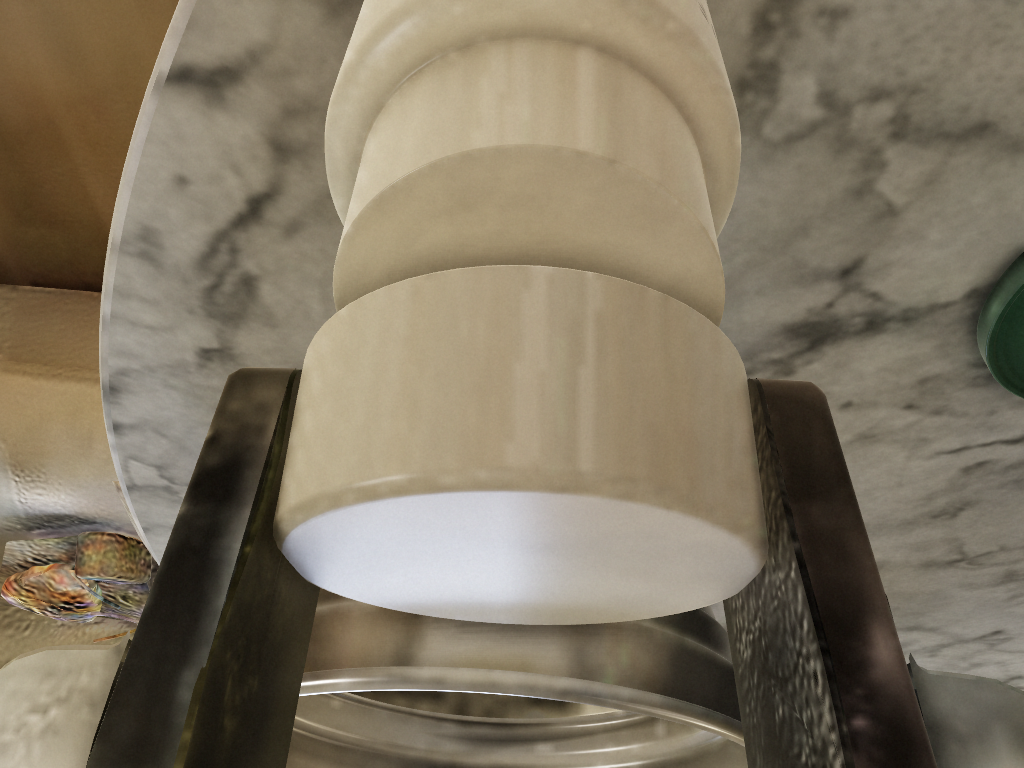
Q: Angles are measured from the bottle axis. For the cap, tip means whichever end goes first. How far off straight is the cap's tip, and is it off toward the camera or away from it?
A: 9.9°, toward the camera

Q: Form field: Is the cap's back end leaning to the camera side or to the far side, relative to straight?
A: The back end leans 9.9° to the far side.

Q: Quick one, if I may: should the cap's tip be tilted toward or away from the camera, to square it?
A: Away

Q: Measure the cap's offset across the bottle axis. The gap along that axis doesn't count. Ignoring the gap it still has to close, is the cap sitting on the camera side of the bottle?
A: No

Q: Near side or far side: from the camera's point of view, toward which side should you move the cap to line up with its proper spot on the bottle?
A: Near side
